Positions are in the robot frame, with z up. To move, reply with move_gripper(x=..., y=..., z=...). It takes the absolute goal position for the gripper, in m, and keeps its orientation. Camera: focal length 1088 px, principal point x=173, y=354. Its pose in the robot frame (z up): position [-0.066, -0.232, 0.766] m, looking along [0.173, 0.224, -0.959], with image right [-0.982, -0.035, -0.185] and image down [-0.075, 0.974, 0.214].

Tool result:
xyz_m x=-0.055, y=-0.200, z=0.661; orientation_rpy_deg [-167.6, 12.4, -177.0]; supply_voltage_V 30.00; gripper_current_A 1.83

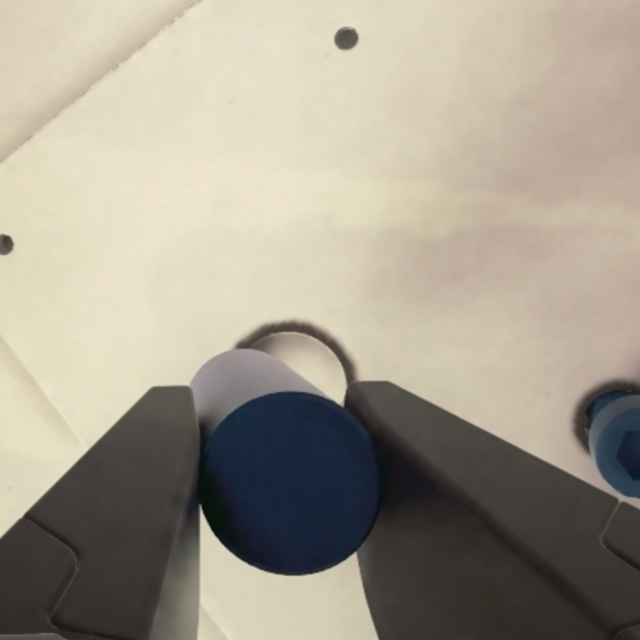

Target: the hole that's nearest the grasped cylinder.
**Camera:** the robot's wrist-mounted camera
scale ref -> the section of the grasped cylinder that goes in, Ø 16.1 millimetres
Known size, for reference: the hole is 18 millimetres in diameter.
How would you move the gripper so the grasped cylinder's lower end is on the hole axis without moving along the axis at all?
move_gripper(x=-0.058, y=-0.195, z=0.661)
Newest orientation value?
[-167.6, 12.4, -177.0]
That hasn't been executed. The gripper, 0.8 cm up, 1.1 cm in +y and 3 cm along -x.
move_gripper(x=-0.085, y=-0.189, z=0.669)
